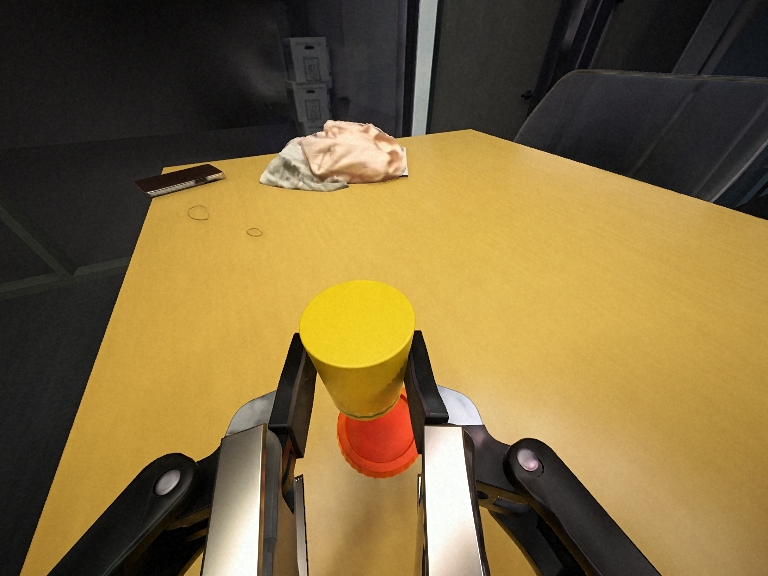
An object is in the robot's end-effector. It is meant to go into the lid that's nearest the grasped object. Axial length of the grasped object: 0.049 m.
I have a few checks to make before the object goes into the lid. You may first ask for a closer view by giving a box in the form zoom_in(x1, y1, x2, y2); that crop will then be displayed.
zoom_in(240, 240, 480, 480)
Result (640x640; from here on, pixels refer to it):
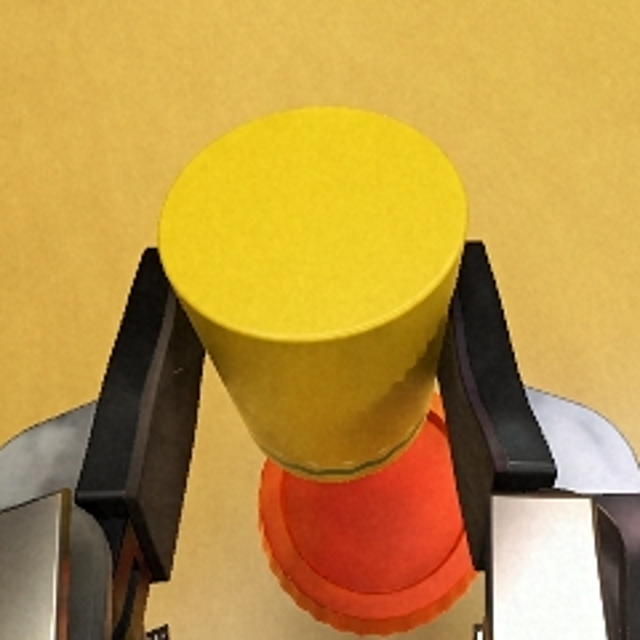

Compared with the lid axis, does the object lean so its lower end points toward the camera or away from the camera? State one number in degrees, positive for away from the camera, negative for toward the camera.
0

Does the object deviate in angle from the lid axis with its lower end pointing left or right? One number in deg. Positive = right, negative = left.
1

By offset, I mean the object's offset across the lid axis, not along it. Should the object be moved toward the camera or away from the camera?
toward the camera

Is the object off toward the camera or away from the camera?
away from the camera
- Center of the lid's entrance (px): [376, 482]
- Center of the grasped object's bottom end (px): [337, 385]
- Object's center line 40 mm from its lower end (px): [319, 245]
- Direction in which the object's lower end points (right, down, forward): [0.02, 0.74, 0.67]
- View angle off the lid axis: 21 deg
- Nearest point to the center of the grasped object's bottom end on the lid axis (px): [375, 411]
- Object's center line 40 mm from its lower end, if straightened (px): [325, 246]
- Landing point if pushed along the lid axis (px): [343, 458]
